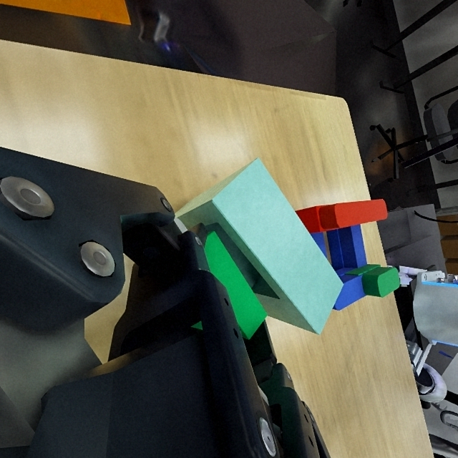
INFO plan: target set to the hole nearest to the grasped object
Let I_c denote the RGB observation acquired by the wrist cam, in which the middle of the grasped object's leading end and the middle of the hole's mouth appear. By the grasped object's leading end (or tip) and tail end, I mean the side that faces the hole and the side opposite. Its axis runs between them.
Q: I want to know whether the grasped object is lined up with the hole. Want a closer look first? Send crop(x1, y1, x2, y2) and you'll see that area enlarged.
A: crop(130, 170, 320, 360)
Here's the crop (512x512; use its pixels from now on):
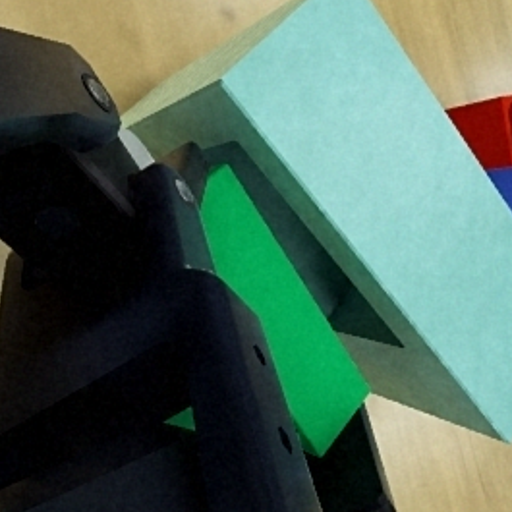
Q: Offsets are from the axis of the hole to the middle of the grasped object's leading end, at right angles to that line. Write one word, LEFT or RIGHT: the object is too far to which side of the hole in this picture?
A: RIGHT
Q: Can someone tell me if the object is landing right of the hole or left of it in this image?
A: It's landing right of it.
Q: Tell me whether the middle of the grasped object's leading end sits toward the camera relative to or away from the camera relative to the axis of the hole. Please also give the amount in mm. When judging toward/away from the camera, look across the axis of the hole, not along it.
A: toward, 1.9 mm
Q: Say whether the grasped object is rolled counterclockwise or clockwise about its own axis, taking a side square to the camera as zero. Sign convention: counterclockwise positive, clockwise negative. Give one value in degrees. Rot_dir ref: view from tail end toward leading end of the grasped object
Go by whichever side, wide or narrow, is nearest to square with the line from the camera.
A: -24
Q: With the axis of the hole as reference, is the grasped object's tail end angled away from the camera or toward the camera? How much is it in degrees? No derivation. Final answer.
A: toward, 6°
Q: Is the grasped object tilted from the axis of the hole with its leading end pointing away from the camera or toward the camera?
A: away
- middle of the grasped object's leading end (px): x=264, y=280
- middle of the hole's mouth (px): x=285, y=249
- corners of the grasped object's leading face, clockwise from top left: x=166, y=178, x=227, y=162, x=372, y=392, x=292, y=369
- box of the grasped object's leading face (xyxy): [166, 162, 372, 392]
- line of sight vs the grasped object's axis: 66°
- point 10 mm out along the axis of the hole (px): x=261, y=279
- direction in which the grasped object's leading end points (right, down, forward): [0.66, -0.53, 0.53]
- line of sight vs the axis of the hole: 69°
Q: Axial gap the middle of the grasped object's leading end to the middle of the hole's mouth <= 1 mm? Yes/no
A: no
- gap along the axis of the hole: 10.3 mm
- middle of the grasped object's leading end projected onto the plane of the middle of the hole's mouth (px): x=289, y=249
